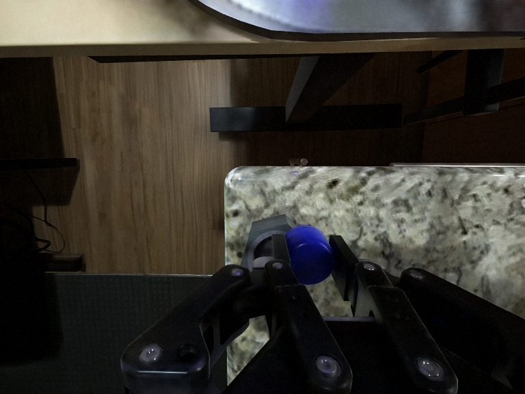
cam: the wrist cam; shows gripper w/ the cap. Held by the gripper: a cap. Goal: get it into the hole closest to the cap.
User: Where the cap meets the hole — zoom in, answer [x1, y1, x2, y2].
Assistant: [230, 130, 410, 310]
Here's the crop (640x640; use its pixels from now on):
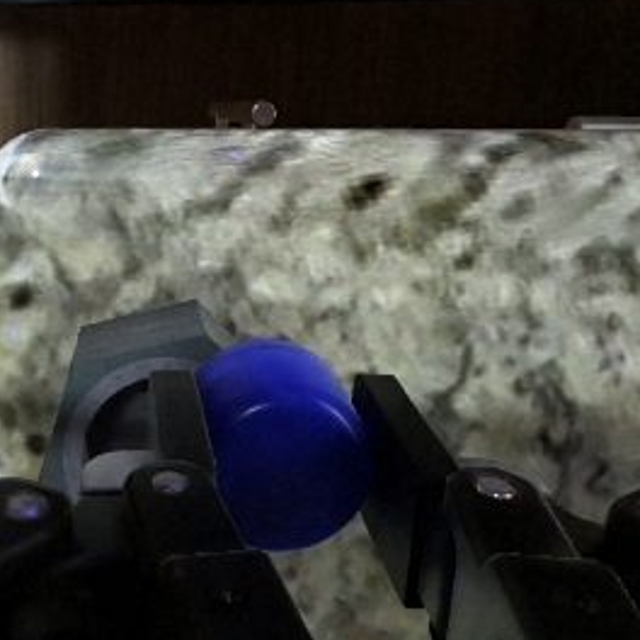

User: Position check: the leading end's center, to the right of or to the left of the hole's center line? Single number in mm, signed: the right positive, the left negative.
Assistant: 19

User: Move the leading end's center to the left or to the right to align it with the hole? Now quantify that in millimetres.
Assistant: 19 mm left

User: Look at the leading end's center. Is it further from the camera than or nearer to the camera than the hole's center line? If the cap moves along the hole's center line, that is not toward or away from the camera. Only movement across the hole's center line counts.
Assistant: nearer

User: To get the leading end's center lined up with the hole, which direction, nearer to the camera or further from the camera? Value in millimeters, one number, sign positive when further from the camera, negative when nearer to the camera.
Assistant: 5

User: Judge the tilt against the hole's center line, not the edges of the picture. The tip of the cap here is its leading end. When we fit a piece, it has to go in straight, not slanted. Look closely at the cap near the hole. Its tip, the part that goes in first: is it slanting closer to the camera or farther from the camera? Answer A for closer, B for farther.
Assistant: A
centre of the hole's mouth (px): (166, 459)
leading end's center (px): (262, 416)
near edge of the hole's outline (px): (147, 377)
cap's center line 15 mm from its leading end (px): (277, 456)
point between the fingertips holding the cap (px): (266, 419)
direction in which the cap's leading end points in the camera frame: [-0.02, -0.26, 0.97]
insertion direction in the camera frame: [0.02, -0.15, 0.99]
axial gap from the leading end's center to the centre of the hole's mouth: 4 mm
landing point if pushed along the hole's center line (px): (259, 410)
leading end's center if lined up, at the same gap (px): (167, 466)
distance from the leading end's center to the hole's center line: 20 mm
